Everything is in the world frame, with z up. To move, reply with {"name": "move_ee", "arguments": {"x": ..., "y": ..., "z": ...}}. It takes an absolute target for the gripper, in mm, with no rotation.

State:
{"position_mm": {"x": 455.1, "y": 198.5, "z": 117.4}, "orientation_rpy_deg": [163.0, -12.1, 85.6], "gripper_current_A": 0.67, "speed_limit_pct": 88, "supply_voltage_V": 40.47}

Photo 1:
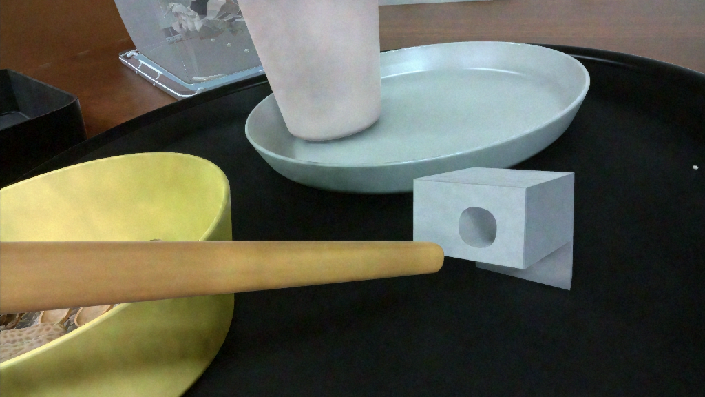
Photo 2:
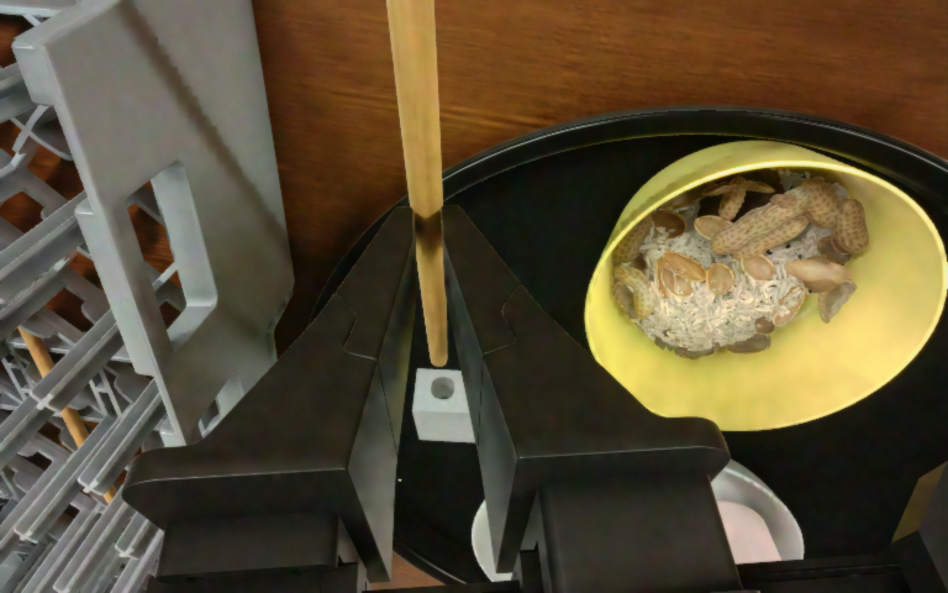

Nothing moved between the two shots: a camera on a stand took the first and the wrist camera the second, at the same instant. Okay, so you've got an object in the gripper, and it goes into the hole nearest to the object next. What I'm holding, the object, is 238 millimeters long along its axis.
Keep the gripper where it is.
{"name": "move_ee", "arguments": {"x": 455.1, "y": 198.5, "z": 117.4}}
